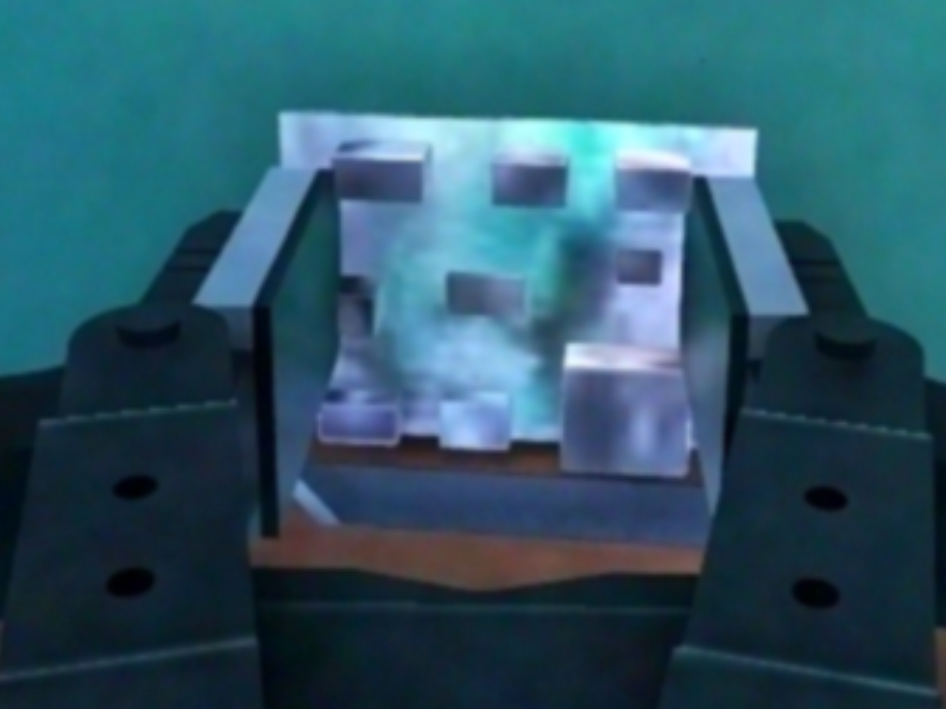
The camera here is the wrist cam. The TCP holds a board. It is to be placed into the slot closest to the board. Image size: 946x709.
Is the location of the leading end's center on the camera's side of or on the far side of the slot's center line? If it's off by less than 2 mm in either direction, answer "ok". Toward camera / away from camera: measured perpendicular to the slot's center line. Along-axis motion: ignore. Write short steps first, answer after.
Leading end at (509, 453), slot at (542, 505)
Gap along the axis ≈ 1.8 mm
Pushed straight in, it lands at (509, 467)
Its miss has a component of 36.7 px away from the camera
Scale that way ≈ 4.68 px/mm
Offset = 36.7 / 4.68 = 7.8 mm
=> Far side
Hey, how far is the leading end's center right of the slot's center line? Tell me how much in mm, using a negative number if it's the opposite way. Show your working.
Leading end at (509, 453), slot at (542, 505)
Gap along the axis ≈ 1.8 mm
Pushed straight in, it lands at (509, 467)
Its miss has a component of 34.0 px left
Scale that way ≈ 9.0 px/mm
Offset = 34.0 / 9.0 = 3.8 mm
=> -3.8
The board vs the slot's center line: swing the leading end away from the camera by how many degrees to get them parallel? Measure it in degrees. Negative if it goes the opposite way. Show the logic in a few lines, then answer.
If it were straight, the board would be seen about 61° from end-on
It's seen about 61° from end-on
Its rear end leans 61 - 61 = 0°
=> 0
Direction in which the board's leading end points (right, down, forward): [-0.02, 0.97, 0.24]
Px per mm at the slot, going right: 9.2
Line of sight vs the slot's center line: 59 degrees
